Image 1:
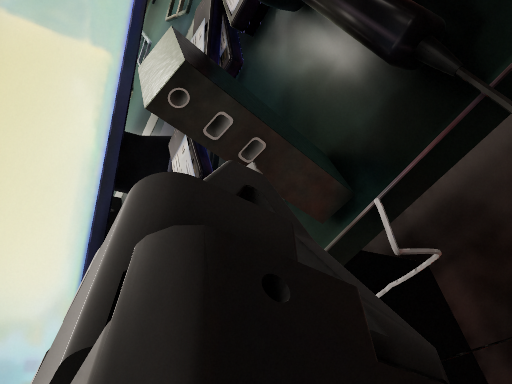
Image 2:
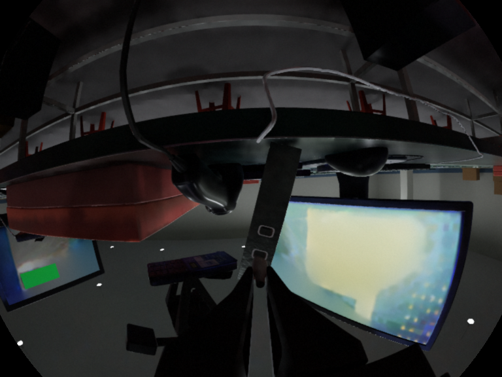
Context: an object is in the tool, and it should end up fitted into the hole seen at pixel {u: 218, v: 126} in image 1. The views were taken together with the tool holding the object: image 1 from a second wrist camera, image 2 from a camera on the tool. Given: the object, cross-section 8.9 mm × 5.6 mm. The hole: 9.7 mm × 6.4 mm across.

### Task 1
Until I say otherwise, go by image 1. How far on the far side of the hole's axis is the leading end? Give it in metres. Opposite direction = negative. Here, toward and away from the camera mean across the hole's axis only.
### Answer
0.0067
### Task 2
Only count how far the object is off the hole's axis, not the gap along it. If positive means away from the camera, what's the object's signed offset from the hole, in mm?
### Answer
+6.7 mm
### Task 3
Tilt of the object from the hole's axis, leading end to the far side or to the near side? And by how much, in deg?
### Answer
2.3° to the near side
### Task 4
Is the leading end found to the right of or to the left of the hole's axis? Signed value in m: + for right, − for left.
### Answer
0.0037
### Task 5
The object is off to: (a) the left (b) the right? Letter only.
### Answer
b
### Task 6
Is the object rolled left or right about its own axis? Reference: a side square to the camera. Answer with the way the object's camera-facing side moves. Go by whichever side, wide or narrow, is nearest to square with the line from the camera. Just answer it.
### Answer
Left
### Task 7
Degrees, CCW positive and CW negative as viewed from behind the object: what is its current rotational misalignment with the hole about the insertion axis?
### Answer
-8.9°
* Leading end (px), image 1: (247, 166)
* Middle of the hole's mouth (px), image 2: (259, 254)
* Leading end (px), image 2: (259, 257)
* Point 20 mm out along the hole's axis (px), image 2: (257, 266)
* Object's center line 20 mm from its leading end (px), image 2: (259, 272)
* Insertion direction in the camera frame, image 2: [0.12, -0.06, 0.99]
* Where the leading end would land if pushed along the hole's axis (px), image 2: (261, 245)
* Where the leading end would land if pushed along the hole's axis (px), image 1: (232, 135)
